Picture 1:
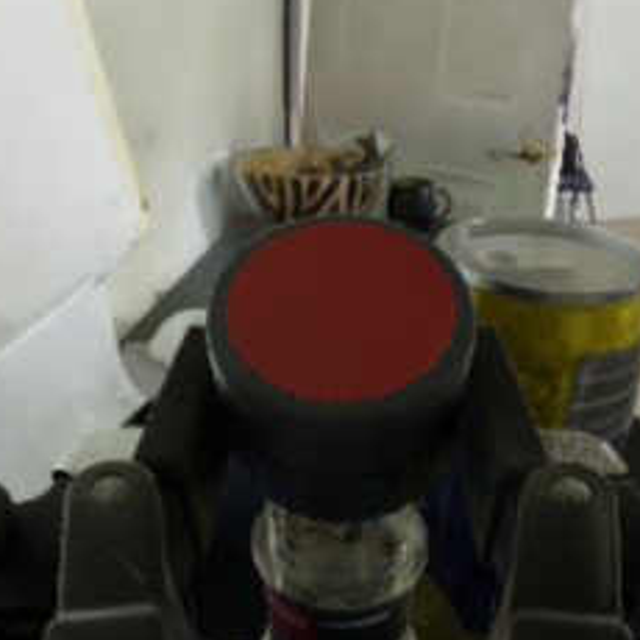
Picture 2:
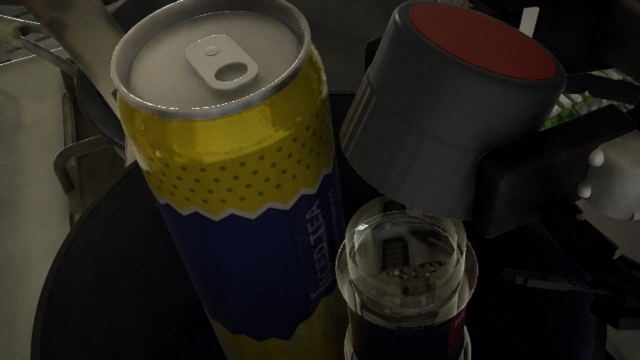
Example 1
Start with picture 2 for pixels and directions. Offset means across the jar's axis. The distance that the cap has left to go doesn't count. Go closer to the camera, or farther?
Closer.
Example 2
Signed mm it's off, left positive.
-4.9 mm
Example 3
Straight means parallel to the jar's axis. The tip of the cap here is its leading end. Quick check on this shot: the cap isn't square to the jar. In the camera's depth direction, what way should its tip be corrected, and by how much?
Away from the camera, 13.9°
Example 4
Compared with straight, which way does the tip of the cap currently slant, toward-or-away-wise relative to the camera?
Toward the camera
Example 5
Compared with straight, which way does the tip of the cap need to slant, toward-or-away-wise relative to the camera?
Away from the camera
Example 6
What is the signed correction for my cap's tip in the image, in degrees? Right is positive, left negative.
21.7°
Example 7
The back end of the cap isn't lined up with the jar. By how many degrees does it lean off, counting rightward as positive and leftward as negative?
+21.7°
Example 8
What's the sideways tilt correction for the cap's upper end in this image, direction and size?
Left, 21.7°
